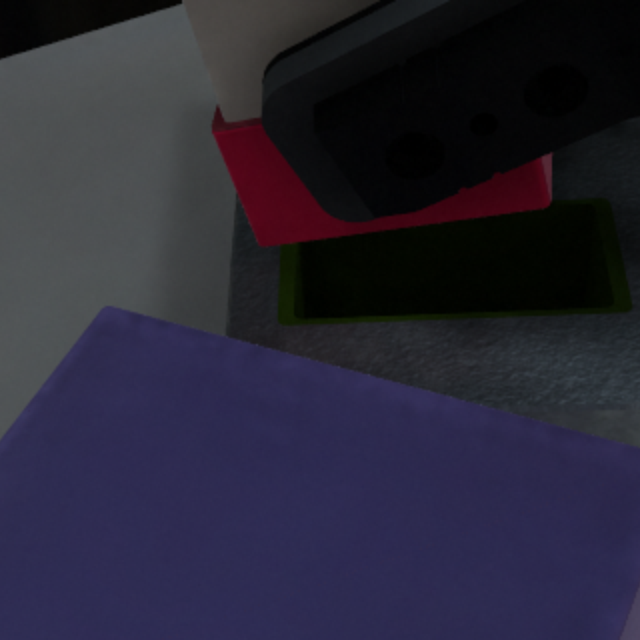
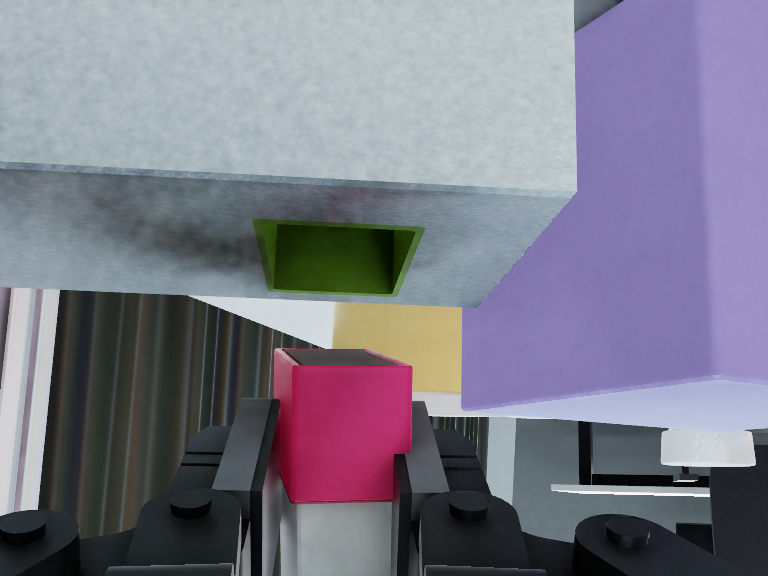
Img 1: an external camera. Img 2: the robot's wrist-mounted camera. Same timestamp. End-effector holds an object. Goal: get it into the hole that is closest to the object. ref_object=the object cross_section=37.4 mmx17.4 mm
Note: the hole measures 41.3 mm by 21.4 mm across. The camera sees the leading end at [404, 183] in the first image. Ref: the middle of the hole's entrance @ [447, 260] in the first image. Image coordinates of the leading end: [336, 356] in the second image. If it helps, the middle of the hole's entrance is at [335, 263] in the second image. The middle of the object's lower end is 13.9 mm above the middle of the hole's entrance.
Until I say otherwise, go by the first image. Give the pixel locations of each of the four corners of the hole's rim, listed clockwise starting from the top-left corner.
[296, 217], [594, 203], [615, 307], [293, 319]
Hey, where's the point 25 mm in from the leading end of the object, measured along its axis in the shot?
[355, 22]
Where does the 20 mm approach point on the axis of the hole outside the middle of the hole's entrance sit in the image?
[449, 138]
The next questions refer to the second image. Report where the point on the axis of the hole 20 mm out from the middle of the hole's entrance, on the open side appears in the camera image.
[330, 389]
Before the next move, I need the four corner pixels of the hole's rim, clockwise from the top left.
[261, 223], [416, 230], [391, 294], [273, 289]
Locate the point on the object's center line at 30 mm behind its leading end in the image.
[332, 541]
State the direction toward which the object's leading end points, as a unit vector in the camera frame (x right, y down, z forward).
[0.02, -1.00, 0.00]
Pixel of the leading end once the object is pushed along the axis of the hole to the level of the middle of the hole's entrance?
[339, 272]
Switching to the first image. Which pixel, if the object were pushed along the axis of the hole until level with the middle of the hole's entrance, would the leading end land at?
[405, 265]
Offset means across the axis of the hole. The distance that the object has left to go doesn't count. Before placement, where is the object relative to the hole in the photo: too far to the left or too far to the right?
It's too far to the left.
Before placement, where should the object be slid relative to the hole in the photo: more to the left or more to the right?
It should be slid more to the right.
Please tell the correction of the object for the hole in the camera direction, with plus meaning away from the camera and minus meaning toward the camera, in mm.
+1.0 mm
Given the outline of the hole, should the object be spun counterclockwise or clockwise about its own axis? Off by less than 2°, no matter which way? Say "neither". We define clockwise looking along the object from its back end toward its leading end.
counterclockwise
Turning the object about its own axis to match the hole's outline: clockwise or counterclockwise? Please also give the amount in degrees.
counterclockwise, 7°
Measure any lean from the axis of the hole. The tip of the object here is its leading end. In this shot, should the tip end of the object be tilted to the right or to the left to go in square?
It should be tilted to the left.
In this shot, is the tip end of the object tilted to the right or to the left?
It's tilted to the right.
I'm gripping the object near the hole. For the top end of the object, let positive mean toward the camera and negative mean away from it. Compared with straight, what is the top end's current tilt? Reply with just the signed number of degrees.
2
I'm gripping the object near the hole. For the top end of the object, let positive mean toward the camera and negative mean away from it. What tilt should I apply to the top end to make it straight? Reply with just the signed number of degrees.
-2
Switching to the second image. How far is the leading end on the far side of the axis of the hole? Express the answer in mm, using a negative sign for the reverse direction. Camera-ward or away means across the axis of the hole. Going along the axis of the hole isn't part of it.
5.7
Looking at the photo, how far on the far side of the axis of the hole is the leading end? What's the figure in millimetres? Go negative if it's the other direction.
5.7
